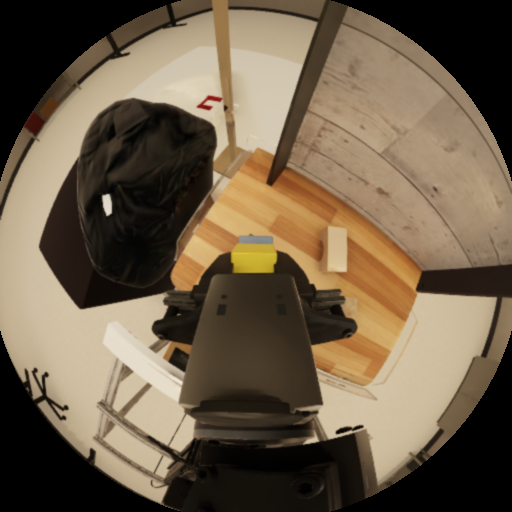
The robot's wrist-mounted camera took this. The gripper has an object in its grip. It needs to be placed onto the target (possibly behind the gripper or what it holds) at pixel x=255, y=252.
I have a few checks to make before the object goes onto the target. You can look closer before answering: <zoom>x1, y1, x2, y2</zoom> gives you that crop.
<zoom>200, 210, 300, 310</zoom>
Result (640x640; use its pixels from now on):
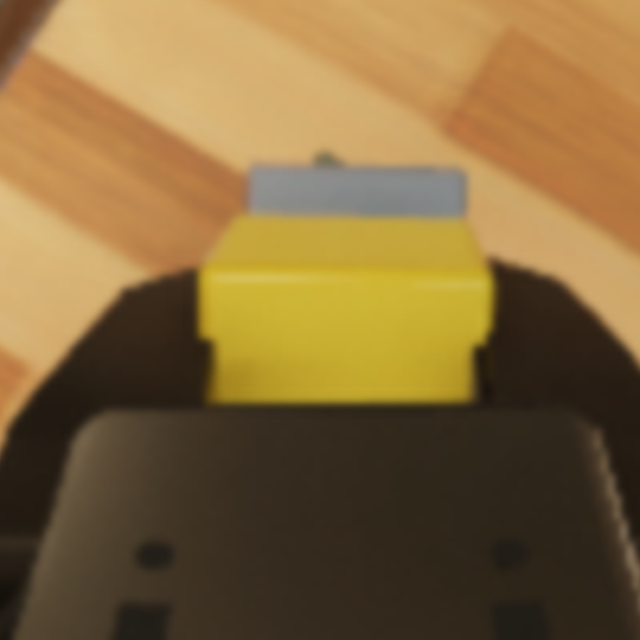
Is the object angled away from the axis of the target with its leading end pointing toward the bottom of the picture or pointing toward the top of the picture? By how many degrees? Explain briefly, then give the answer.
Leading end at [349, 332]
20 mm back along its center line: [342, 384]
If it were straight, that would be at [353, 321]
The difference has a component of 63.0 px toward the bottom of the picture
At about 9.43 px/mm, that's 63.0 / 9.43 = 6.7 mm
Its upper end leans asin(6.7 / 20) = 20° that way, so its leading end points toward the top of the picture
=> up, 20 degrees
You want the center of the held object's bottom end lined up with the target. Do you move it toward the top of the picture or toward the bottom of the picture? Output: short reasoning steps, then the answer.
Leading end at [349, 332], target at [355, 273]
Gap along the axis ≈ 7.6 mm
Pushed straight on, it lands at [348, 336]
Its miss has a component of 63.1 px toward the bottom of the picture
Scale that way ≈ 7.71 px/mm
Offset = 63.1 / 7.71 = 8.2 mm
=> up
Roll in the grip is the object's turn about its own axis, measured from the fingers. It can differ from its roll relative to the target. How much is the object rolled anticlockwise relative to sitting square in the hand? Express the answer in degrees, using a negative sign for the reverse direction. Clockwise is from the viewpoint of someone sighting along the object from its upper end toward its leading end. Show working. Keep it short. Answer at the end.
Across its leading end, its midline runs from [232, 329] to [467, 335]
Square in the fingers, that would run from [232, 332] to [468, 332]
So it's rolled about 2° clockwise
=> -2
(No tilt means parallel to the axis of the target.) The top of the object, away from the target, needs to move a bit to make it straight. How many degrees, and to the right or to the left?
3° to the right
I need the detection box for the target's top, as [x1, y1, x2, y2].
[239, 160, 468, 388]
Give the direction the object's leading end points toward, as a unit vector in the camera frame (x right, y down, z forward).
[0.03, -0.24, 0.97]
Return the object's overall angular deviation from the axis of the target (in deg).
20 degrees
